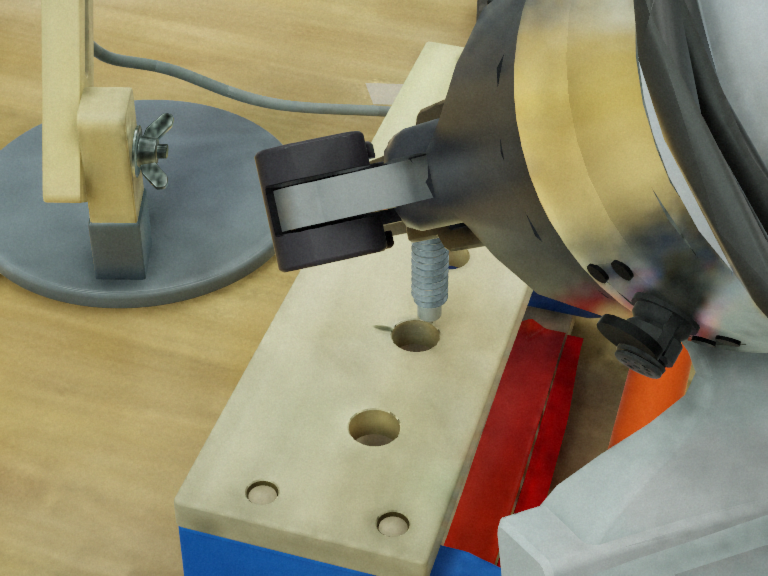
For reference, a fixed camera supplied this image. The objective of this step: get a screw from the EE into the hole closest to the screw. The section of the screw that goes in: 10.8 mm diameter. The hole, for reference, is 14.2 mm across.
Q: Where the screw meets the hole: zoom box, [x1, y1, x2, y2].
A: [340, 240, 520, 420]
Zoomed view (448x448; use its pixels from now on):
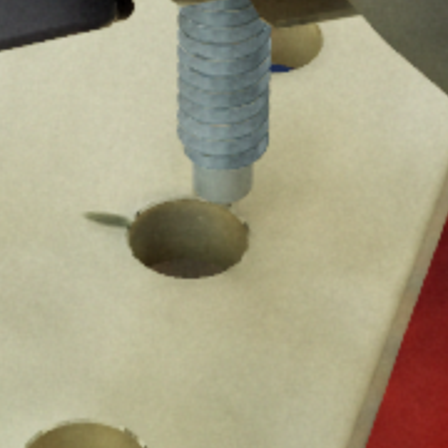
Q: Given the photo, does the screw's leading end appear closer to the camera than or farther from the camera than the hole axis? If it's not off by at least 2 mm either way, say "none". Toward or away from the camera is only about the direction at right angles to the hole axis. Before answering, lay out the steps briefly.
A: Lower end at x=222, y=186, hole at x=188, y=236
Gap along the axis ≈ 2.9 mm
Pushed straight in, it lands at x=221, y=204
Its miss has a component of 33.6 px farther from the camera
Scale that way ≈ 5.5 px/mm
Offset = 33.6 / 5.5 = 6.1 mm
Final answer: Farther
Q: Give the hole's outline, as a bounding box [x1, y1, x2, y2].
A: [128, 197, 247, 277]
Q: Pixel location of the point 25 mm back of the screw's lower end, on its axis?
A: x=224, y=24
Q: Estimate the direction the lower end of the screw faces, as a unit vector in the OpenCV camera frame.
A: [0.01, 0.77, 0.64]
